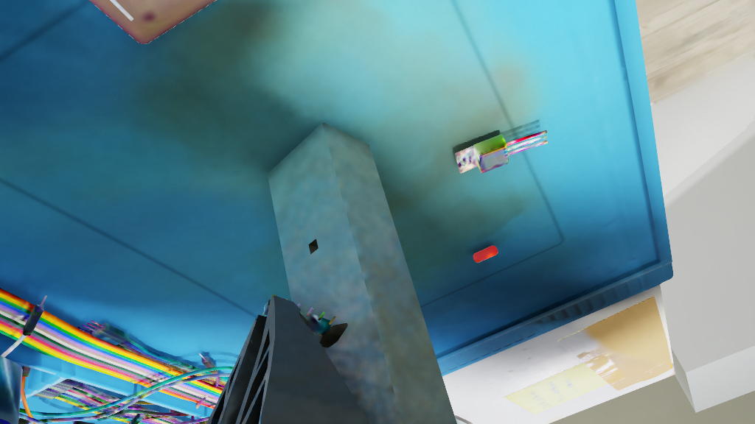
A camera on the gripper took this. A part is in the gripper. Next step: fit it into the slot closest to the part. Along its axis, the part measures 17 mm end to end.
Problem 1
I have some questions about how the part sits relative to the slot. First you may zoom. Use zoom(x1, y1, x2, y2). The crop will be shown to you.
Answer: zoom(240, 250, 380, 390)
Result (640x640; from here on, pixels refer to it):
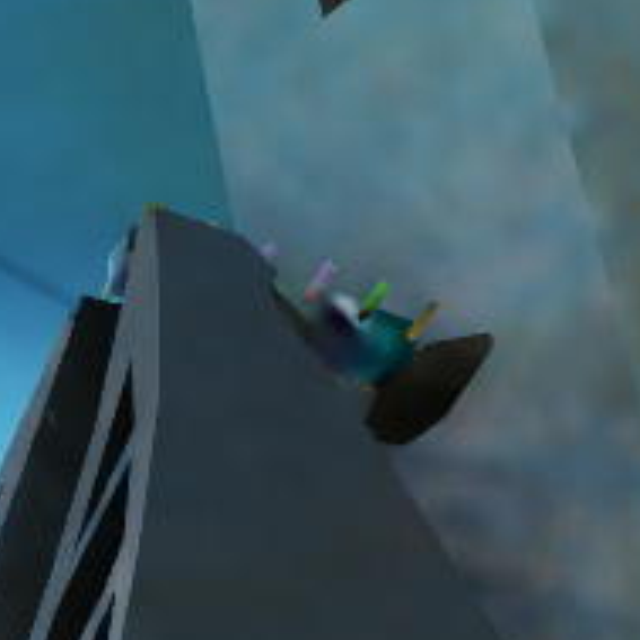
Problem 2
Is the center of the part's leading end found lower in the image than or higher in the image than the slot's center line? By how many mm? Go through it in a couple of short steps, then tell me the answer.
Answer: Leading end at [416, 354], slot at [426, 387]
Gap along the axis ≈ 0.6 mm
Pushed straight in, it lands at [425, 356]
Its miss has a component of 30.3 px toward the top of the picture
Scale that way ≈ 20.06 px/mm
Offset = 30.3 / 20.06 = 1.5 mm
Answer: higher, 1.5 mm
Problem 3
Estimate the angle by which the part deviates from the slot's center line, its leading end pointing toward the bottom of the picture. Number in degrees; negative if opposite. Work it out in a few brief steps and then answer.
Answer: Leading end at [416, 354]
10 mm back along its center line: [245, 292]
If it were straight, that would be at [264, 324]
The difference has a component of 28.7 px toward the top of the picture
At about 20.82 px/mm, that's 28.7 / 20.82 = 1.4 mm
Its rear end leans asin(1.4 / 10) = 8° that way, so its leading end points toward the bottom of the picture
Answer: 8
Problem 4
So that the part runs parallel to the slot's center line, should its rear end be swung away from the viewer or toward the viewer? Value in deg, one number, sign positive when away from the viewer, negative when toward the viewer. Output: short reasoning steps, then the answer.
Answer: If it were straight, the part would be seen about 48° from end-on
It's seen about 63° from end-on
Its rear end leans 63 - 48 = 15° away from the viewer, so its leading end points toward the viewer
Answer: -15
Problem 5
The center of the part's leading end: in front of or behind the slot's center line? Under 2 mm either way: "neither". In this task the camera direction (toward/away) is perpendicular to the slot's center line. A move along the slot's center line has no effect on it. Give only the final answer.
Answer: neither
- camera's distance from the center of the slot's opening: 15.3 cm
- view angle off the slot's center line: 48°
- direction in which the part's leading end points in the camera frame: [0.80, 0.39, 0.46]
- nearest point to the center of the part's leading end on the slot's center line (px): [417, 385]
